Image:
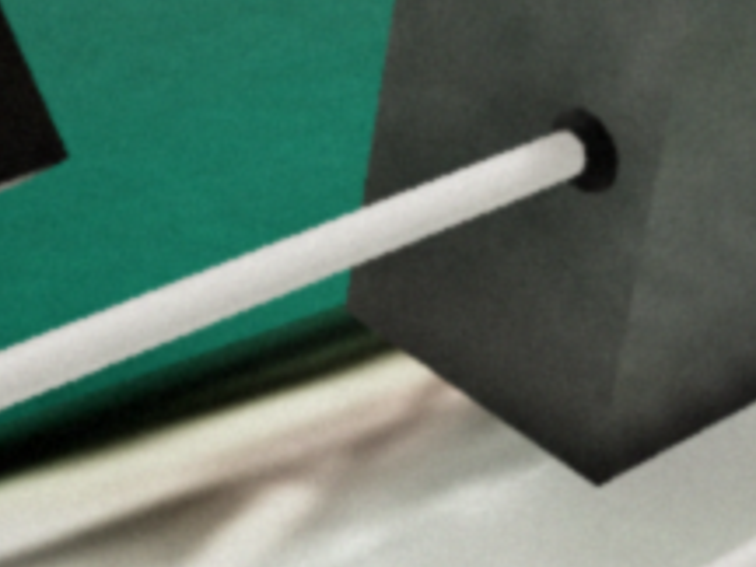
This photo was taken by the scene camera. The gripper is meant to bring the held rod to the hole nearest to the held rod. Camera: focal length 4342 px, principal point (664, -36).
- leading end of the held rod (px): (571, 151)
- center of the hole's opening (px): (583, 150)
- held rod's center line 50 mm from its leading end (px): (220, 292)
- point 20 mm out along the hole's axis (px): (446, 213)
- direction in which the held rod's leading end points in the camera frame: [0.63, -0.23, 0.74]
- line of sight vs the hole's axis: 48 degrees
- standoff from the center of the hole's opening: 2 mm
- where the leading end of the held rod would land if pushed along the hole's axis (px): (582, 146)
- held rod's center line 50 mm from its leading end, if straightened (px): (207, 317)
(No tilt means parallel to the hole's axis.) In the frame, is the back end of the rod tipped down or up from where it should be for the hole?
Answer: up
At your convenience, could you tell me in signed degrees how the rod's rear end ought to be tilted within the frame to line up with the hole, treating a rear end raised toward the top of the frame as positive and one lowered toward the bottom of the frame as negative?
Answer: -2°
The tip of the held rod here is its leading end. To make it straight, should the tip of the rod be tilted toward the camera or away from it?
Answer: The tip should be tilted 4° toward the camera.
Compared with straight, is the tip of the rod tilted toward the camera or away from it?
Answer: The tip is tilted 4° away from the camera.
